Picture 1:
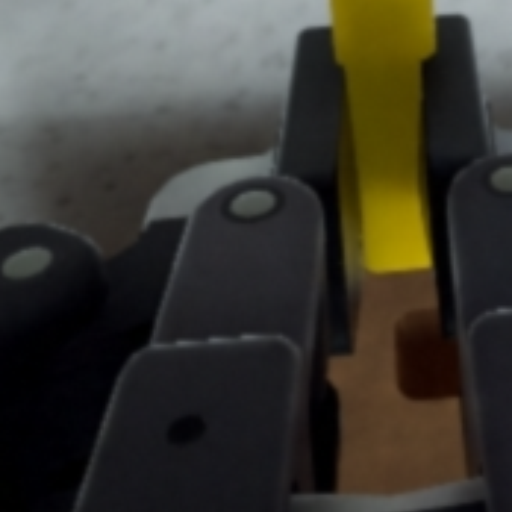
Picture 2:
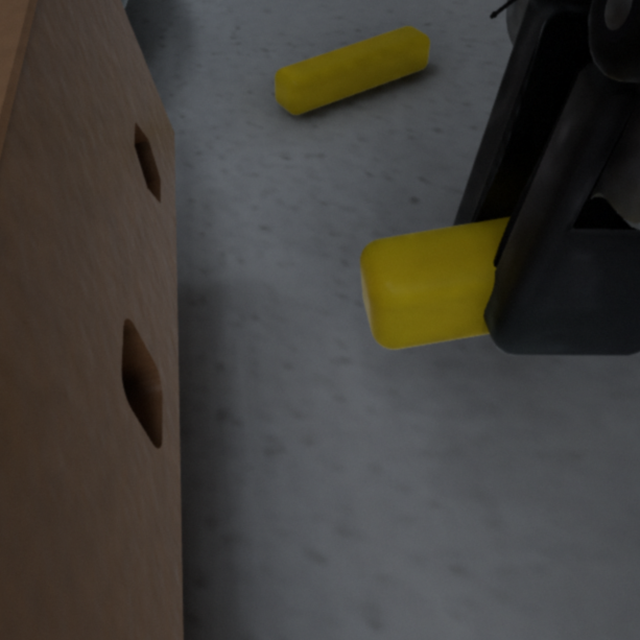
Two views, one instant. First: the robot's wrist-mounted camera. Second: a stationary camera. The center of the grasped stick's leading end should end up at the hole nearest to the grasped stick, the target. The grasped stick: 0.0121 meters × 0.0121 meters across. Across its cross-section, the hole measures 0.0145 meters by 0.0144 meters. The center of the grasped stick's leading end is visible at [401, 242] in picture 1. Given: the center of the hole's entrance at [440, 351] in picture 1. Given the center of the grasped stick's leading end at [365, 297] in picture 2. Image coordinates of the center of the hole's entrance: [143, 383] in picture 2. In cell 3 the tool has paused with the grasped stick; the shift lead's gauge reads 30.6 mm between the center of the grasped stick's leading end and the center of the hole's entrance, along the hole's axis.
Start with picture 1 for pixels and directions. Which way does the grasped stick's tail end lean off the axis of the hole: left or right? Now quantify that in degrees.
left, 1 deg

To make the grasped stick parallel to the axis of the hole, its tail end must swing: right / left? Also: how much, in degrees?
right, 1 deg

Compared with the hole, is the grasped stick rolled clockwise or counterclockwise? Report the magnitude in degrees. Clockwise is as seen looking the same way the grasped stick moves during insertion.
0 deg

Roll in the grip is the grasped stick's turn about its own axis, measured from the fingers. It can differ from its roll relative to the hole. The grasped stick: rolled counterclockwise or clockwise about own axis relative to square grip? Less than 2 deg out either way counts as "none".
none

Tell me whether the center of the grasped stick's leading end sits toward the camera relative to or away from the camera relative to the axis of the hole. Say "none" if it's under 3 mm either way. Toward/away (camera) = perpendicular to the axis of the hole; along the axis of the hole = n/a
none

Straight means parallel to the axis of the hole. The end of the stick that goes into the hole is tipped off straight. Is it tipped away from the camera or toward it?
toward

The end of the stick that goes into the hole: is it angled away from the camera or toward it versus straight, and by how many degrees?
Toward the camera, 7°
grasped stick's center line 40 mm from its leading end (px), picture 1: [383, 19]
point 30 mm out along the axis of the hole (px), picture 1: [437, 241]
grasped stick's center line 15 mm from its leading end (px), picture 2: [479, 278]
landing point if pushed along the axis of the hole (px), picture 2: [143, 353]
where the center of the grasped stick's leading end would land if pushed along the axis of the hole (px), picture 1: [408, 355]
